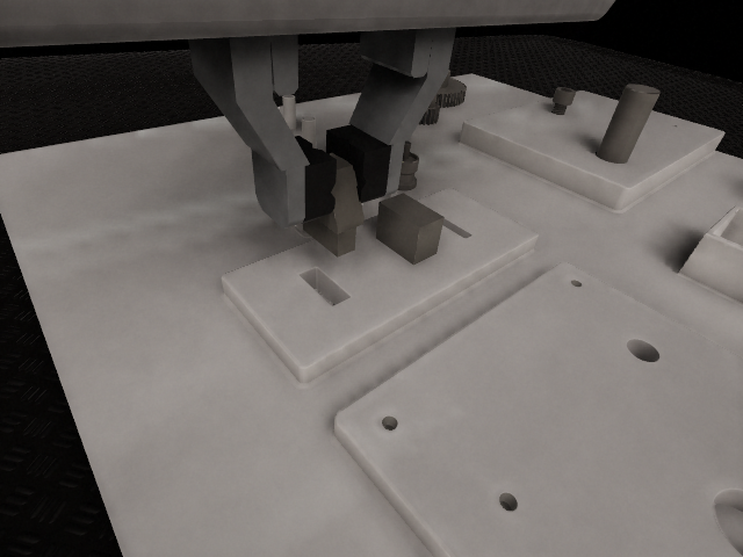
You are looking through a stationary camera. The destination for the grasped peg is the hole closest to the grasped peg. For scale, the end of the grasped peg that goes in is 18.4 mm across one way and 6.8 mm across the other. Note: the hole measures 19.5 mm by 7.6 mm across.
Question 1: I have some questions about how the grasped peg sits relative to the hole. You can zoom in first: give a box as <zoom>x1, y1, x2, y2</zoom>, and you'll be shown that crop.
<zoom>260, 180, 410, 330</zoom>
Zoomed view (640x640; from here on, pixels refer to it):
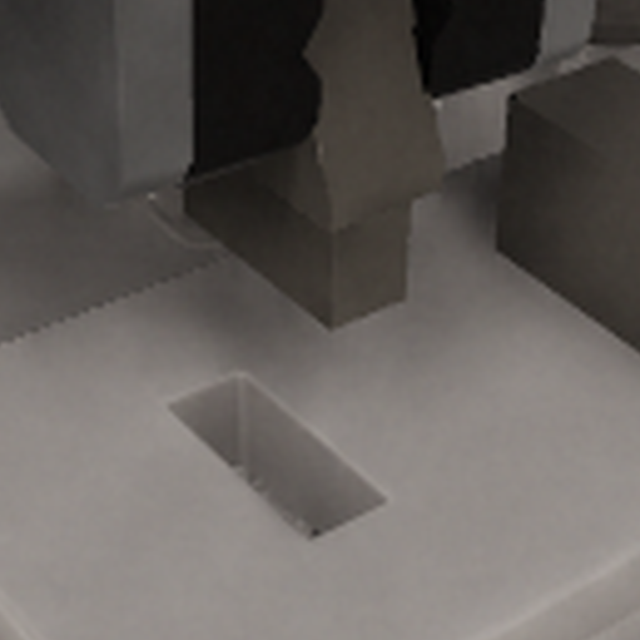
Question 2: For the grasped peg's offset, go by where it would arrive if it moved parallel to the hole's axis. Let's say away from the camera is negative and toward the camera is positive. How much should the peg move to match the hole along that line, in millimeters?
+3 mm
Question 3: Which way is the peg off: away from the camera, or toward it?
away
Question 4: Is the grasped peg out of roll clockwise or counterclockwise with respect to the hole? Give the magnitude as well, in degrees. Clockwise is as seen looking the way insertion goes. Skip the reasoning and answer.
0 degrees
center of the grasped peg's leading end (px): [291, 254]
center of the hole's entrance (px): [274, 449]
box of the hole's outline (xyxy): [163, 369, 390, 539]
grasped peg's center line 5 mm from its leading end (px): [292, 196]
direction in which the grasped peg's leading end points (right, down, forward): [-0.08, 0.77, 0.63]
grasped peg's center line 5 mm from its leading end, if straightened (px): [292, 196]
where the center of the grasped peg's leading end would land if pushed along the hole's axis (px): [290, 421]
